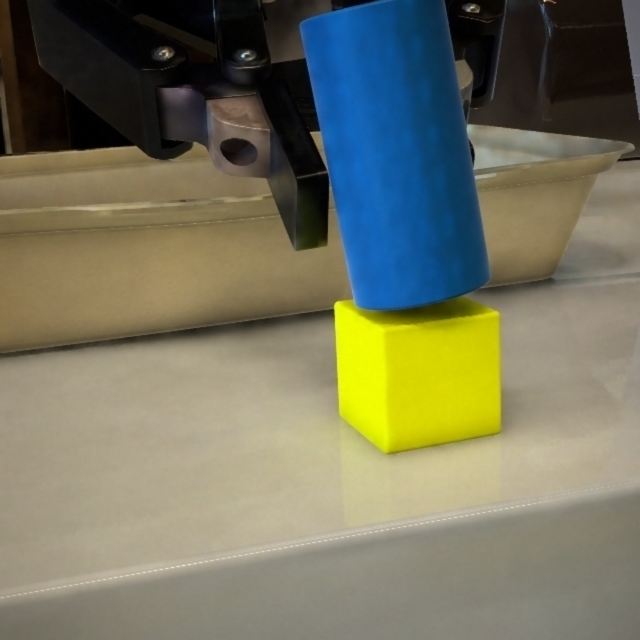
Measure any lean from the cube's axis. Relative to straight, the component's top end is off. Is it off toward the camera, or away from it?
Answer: away
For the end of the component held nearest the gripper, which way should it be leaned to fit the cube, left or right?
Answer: right
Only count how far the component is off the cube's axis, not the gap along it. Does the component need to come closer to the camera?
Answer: No.
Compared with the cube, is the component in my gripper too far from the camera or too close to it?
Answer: It's too close to the camera.
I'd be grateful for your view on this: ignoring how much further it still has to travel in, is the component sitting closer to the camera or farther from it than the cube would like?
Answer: closer
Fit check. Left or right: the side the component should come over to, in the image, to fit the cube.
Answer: Left
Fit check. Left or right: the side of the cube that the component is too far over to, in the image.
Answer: Right
